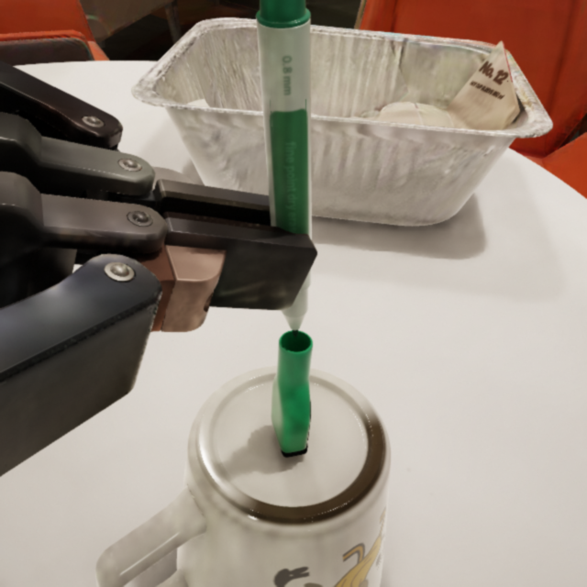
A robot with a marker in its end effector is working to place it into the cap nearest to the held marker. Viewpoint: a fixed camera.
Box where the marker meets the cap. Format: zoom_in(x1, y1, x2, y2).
zoom_in(250, 280, 350, 380)
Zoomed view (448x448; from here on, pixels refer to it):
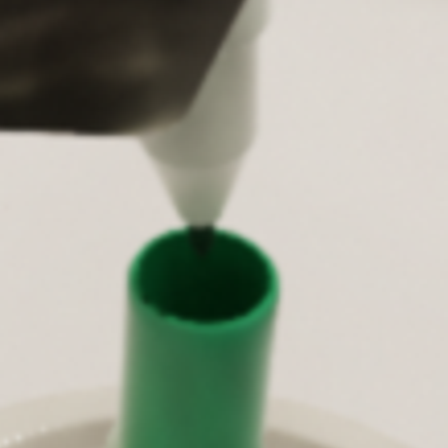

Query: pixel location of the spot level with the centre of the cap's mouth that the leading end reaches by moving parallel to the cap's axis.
(200, 273)

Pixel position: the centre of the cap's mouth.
(204, 276)

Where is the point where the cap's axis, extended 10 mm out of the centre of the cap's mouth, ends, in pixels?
(213, 168)

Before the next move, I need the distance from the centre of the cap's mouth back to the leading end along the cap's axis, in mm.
1.4 mm

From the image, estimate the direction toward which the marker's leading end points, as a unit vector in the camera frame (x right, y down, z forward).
[0.03, 0.69, 0.72]

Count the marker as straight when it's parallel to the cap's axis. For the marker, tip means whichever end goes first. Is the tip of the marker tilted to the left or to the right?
The tip is tilted to the right.

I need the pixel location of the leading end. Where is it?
(202, 258)

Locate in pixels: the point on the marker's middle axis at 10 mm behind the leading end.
(198, 162)

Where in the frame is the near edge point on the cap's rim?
(200, 323)

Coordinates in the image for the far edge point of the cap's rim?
(207, 230)

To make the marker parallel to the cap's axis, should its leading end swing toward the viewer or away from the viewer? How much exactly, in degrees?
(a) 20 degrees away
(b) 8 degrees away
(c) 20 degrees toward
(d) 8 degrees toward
d

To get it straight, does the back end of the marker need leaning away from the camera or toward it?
Away from the camera

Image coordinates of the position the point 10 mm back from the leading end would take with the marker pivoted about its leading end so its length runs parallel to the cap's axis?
(211, 149)
